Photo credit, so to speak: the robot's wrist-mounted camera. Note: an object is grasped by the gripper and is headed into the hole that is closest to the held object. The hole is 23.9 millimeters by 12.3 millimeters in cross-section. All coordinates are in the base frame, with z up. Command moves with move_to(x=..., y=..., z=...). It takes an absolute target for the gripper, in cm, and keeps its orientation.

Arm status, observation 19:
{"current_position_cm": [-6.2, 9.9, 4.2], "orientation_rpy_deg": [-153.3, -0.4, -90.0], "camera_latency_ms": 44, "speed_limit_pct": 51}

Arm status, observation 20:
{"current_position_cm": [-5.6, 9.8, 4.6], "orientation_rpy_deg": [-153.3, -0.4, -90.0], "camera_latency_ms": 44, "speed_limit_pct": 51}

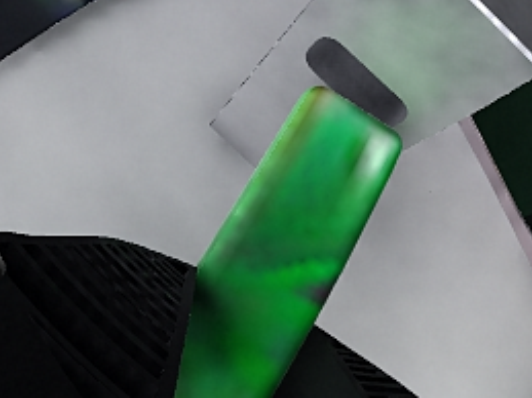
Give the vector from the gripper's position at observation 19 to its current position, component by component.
[0.6, -0.1, 0.4]

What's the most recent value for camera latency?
44 ms

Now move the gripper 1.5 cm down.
move_to(x=-5.6, y=9.8, z=3.1)
